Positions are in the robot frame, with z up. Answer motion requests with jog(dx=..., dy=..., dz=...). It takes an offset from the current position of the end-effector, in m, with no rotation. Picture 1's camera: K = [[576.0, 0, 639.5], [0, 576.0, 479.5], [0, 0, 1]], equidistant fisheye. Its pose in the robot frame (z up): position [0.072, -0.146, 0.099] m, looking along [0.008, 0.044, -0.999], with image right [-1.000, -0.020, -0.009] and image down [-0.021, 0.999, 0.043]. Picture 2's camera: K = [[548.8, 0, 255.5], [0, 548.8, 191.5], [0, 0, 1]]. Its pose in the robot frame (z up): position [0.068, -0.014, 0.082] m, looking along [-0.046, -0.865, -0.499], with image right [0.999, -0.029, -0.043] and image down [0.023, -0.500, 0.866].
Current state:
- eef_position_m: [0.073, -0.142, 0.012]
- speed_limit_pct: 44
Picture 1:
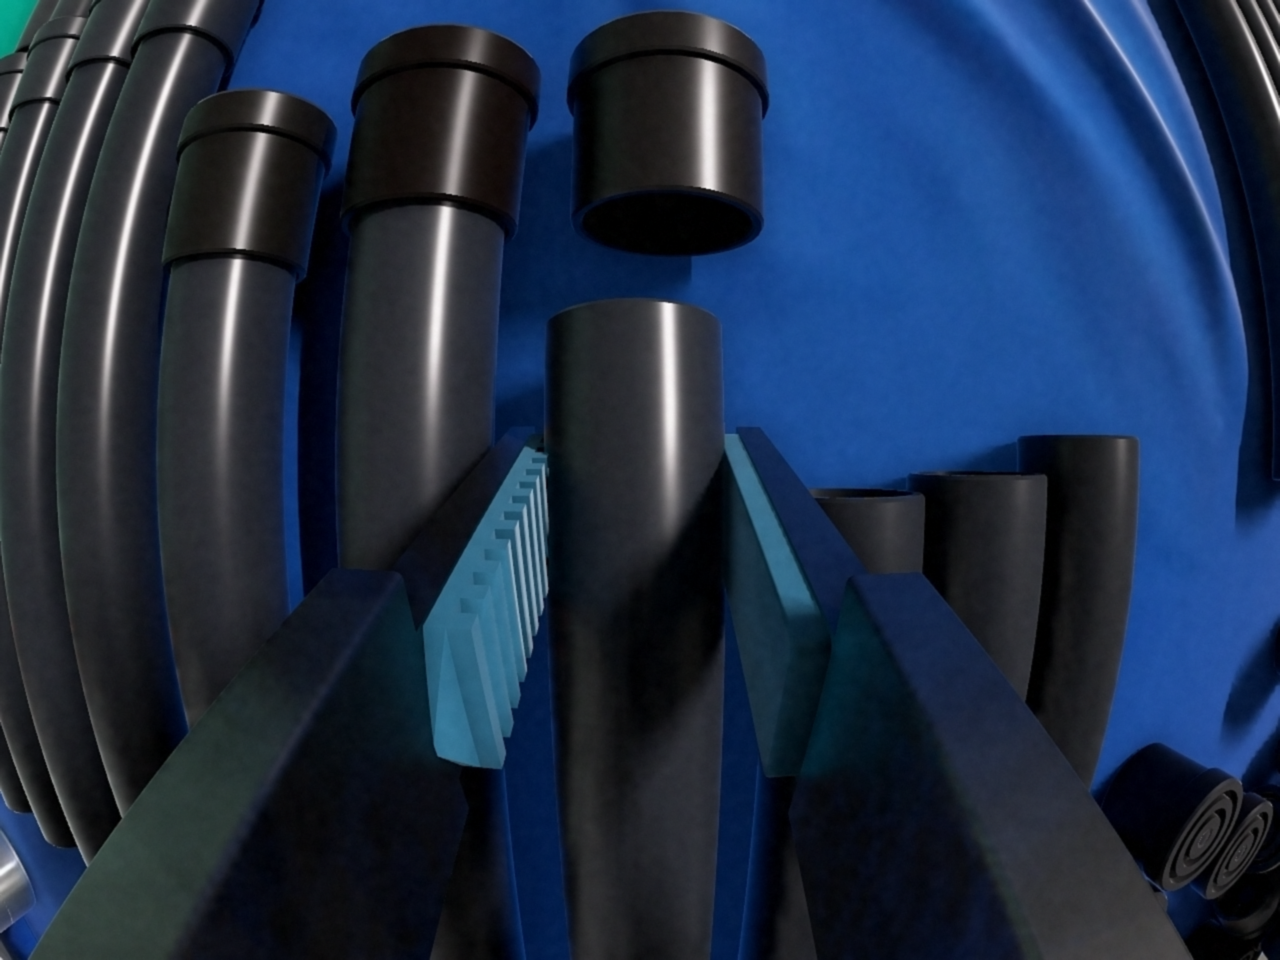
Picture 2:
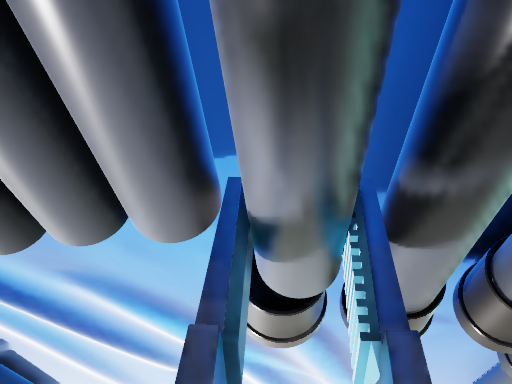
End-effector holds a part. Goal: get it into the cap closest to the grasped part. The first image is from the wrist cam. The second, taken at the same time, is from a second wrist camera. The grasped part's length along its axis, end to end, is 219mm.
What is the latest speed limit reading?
44%
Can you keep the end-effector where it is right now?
jog(dx=0.000, dy=0.000, dz=0.000)
